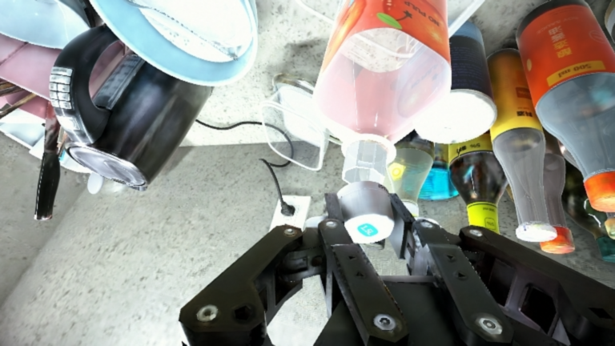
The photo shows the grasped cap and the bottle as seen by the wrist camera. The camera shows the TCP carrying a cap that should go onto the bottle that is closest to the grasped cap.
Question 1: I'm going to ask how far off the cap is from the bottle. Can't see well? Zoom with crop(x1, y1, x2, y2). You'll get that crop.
crop(320, 150, 420, 250)
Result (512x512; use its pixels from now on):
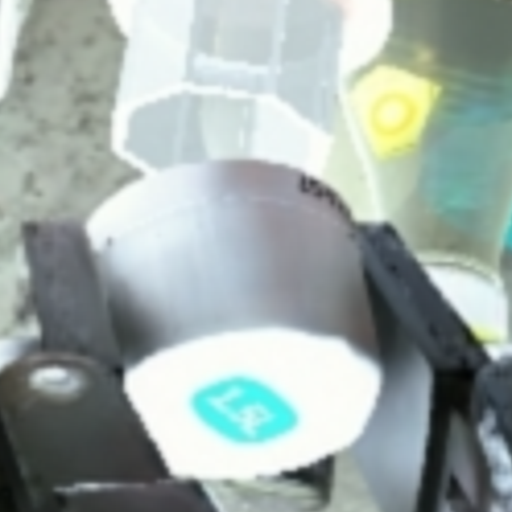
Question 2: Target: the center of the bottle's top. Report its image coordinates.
(217, 144)
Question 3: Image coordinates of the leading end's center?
(215, 246)
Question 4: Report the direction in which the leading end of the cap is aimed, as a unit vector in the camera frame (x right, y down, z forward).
[0.00, -0.72, 0.69]
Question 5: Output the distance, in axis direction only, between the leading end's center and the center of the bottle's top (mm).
9.2 mm
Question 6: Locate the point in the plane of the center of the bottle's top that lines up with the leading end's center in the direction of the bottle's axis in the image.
(224, 178)
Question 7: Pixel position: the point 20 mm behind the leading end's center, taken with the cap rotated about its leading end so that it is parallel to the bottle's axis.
(192, 409)
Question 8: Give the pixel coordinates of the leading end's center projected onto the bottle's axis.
(207, 214)
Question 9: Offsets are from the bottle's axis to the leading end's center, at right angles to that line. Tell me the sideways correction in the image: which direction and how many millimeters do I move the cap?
Left, 1.3 mm
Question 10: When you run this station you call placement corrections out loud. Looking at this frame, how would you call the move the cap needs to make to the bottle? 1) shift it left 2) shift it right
1
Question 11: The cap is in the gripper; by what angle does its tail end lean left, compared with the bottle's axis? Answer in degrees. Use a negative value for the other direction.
-14
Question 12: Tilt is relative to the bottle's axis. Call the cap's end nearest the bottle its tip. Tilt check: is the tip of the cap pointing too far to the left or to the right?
left
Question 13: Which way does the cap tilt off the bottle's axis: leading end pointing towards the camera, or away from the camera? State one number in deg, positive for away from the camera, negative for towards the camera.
12
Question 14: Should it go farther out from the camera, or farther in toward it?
Farther in toward the camera, 7.6 mm.
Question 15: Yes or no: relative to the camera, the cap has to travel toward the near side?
Yes
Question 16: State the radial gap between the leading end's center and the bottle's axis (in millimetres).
7.7 mm
